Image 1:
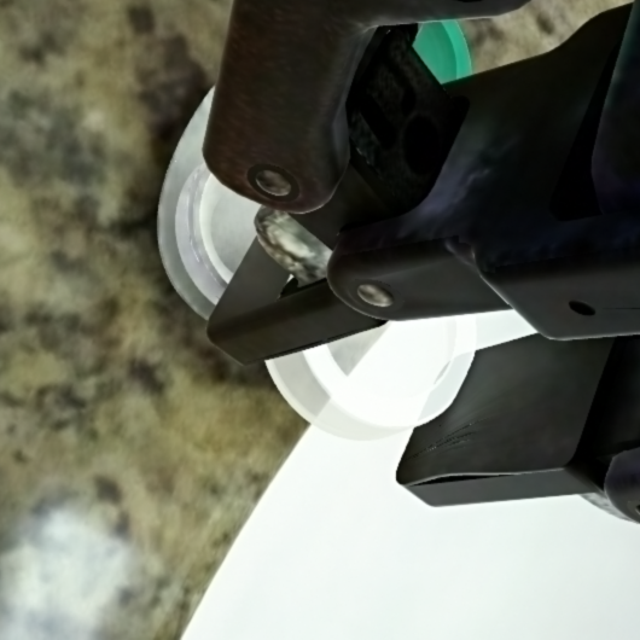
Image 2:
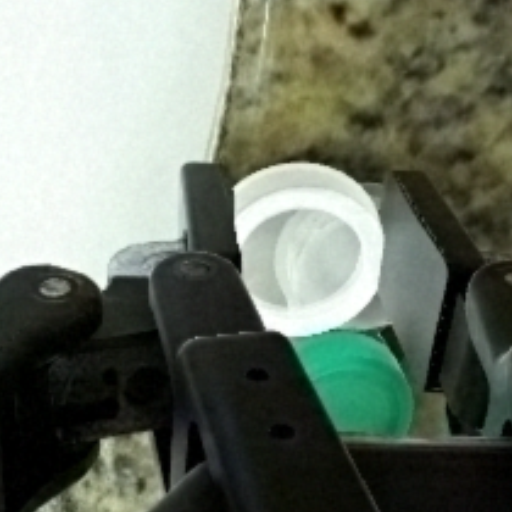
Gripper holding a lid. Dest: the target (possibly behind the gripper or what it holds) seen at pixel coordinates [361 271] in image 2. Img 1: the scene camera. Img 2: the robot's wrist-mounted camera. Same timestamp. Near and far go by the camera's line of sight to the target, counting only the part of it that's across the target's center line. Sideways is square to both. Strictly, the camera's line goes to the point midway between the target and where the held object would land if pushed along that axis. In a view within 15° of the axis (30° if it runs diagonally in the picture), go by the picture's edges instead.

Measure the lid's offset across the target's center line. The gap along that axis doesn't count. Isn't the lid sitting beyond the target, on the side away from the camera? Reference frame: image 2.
No

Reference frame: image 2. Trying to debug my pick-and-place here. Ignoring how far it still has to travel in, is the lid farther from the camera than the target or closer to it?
Closer

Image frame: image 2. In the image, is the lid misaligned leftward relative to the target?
Yes

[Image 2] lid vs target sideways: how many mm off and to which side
10 mm, left

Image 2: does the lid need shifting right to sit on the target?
yes
